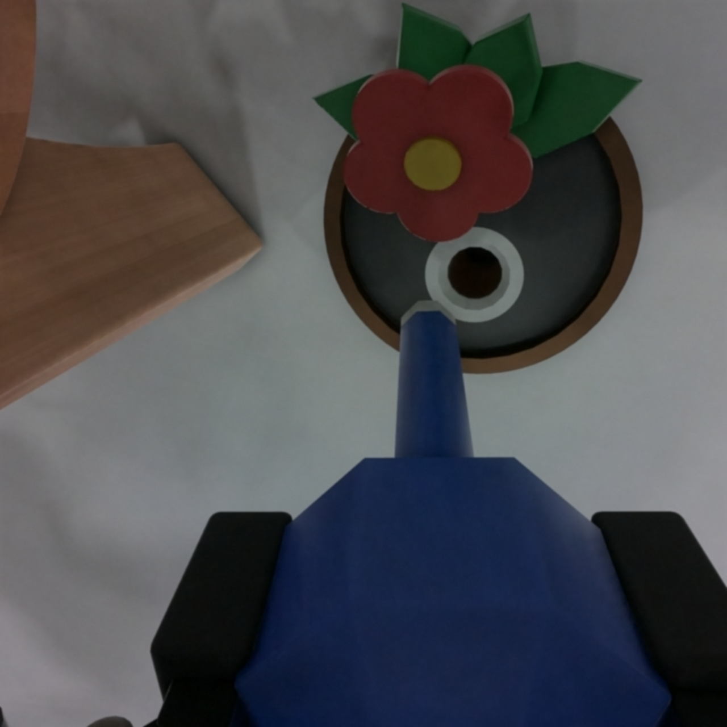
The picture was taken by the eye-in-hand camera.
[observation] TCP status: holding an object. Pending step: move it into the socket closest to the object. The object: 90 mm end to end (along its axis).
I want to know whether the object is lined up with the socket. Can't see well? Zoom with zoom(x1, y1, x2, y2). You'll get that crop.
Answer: zoom(380, 200, 620, 440)
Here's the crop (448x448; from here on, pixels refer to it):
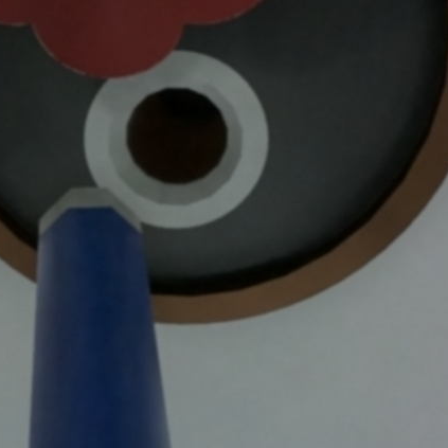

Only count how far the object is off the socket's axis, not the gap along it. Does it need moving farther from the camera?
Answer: No.

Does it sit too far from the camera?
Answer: Yes.

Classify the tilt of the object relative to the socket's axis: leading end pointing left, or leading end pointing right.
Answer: left

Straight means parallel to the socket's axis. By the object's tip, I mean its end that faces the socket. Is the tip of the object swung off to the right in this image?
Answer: No.

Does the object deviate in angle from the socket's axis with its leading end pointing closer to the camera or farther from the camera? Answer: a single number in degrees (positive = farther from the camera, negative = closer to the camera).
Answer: -1

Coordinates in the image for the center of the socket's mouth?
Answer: (174, 141)

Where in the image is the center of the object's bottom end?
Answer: (89, 225)

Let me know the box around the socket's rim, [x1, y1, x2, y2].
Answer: [112, 80, 237, 200]

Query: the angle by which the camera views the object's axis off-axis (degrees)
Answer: 24°

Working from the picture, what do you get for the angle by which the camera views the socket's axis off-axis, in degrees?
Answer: 16°

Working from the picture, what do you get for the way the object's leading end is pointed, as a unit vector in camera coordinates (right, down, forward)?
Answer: [0.07, -0.47, 0.88]

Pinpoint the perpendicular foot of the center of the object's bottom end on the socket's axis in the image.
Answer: (150, 206)

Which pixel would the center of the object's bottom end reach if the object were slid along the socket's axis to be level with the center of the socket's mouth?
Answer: (122, 158)
